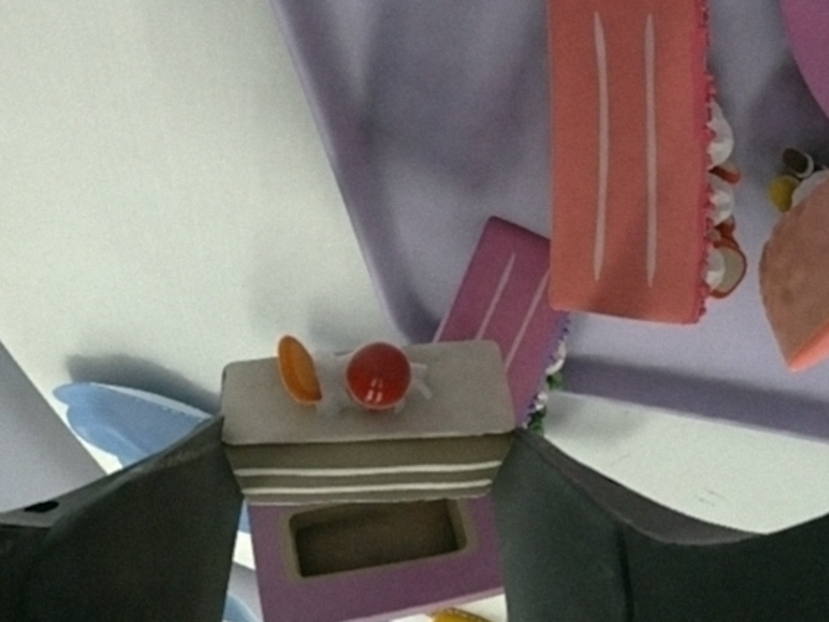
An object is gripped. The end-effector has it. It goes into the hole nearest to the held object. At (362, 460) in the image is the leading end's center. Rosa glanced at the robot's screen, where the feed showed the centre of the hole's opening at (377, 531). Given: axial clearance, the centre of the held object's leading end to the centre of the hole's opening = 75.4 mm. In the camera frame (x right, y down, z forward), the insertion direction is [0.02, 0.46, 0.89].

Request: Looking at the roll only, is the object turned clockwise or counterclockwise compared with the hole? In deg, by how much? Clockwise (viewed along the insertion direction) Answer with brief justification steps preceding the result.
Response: Across its leading end, its midline runs from (244, 465) to (479, 454)
Matched to the hole, that would run from (245, 480) to (476, 440)
So it's rolled about 8° clockwise
Answer: Clockwise, 8°

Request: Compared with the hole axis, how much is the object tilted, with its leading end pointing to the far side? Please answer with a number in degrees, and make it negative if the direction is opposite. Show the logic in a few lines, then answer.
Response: If it were straight, the object would be seen about 23° from end-on
It's seen about 26° from end-on
Its back end leans 26 - 23 = 3° to the far side, so its leading end points to the near side
Answer: -3

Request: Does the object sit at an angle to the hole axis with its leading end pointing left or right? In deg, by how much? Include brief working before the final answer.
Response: Leading end at (362, 460)
50 mm back along its center line: (367, 349)
If it were straight, that would be at (360, 361)
The difference has a component of 6.4 px right
At about 5.09 px/mm, that's 6.4 / 5.09 = 1.3 mm
Its back end leans asin(1.3 / 50) = 1° that way, so its leading end points left
Answer: Left, 1°
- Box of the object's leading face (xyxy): [243, 414, 480, 506]
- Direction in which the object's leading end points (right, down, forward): [-0.01, 0.51, 0.86]
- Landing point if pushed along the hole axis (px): (364, 535)
